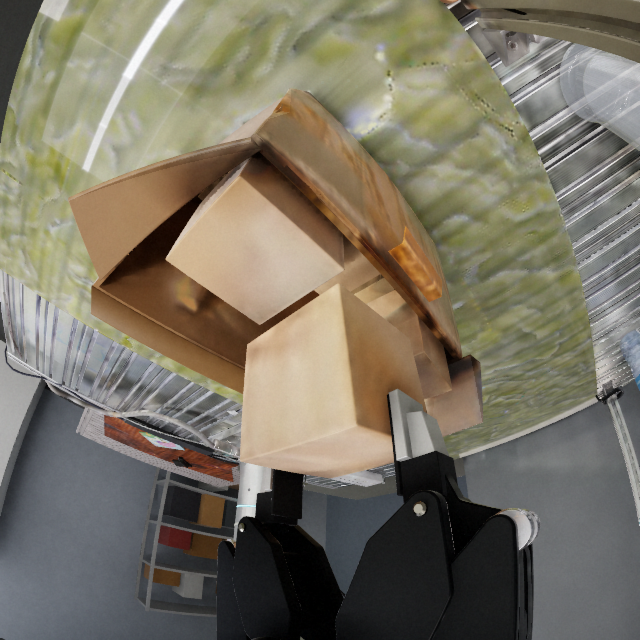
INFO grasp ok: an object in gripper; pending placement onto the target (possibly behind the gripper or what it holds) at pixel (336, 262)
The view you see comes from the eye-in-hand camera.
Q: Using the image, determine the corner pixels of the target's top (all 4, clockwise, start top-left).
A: [275, 259], [343, 208], [396, 266], [330, 304]
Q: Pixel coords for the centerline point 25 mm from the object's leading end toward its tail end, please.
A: [333, 388]
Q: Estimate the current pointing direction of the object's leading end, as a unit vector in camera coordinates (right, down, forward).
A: [-0.05, -0.77, 0.63]
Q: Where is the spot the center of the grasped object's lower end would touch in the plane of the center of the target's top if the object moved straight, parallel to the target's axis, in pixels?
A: [330, 252]
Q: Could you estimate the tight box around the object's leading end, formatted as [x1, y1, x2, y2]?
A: [246, 280, 409, 381]
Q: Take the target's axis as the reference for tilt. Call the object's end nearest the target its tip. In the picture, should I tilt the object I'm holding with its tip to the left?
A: No
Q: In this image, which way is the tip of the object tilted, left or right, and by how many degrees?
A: Left, 4.7 degrees
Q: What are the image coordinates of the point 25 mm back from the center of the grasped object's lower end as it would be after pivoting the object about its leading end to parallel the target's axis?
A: [328, 387]
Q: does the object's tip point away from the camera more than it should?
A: no
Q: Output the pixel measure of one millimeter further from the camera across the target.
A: 1.2
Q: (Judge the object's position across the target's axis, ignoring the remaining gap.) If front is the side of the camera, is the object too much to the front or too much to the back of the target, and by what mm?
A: Too much to the front, 7.4 mm.
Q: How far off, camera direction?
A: 7.4 mm too close to the camera.
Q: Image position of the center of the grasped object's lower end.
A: [329, 341]
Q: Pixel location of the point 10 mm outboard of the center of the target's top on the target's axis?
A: [336, 272]
